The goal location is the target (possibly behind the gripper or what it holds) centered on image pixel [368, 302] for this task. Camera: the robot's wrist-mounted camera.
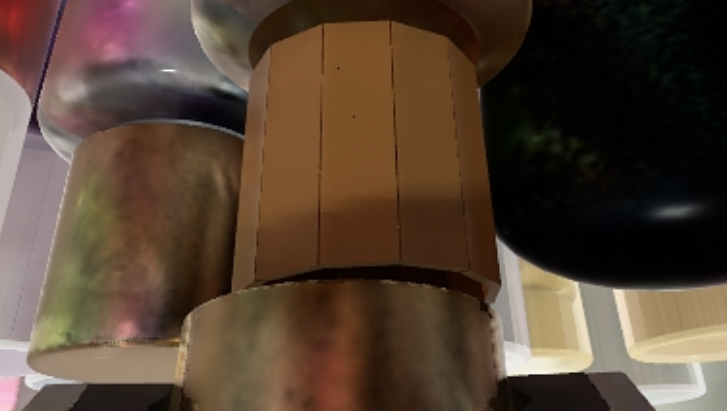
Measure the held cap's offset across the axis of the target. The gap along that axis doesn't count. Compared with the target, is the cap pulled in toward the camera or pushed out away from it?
Pushed out

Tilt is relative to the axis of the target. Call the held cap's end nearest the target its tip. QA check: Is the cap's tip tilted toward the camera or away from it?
The tip is tilted 3° away from the camera.

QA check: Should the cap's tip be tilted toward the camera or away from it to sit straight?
The tip should be tilted 3° toward the camera.

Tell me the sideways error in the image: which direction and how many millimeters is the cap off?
Left, 3.1 mm

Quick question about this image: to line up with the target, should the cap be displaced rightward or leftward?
It should be displaced rightward.

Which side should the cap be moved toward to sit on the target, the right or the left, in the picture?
right
